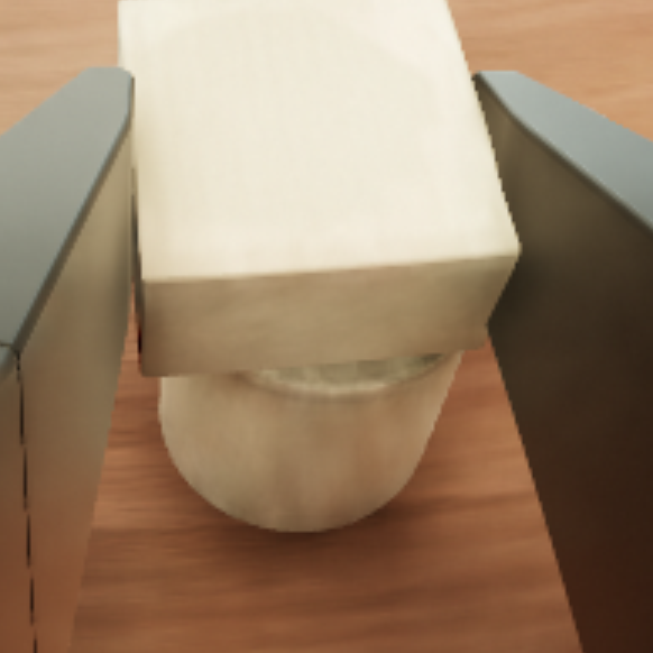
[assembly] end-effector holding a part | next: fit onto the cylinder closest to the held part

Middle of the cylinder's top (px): (329, 249)
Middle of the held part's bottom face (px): (292, 225)
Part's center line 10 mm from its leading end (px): (304, 154)
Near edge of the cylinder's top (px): (303, 387)
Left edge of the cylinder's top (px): (170, 218)
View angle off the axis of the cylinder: 37 degrees
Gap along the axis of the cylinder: 2.1 mm
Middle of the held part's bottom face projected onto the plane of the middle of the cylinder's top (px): (289, 239)
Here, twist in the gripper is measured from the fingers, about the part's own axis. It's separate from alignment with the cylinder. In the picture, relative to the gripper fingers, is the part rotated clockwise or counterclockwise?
It's rotated counterclockwise.
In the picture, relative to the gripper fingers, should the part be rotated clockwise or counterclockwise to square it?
It should be rotated clockwise.
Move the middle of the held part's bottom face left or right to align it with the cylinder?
Right
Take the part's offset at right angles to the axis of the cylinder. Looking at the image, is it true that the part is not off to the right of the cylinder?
Yes
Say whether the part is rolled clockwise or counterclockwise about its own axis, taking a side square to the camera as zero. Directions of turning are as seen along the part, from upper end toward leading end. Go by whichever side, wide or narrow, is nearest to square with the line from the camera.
Counterclockwise
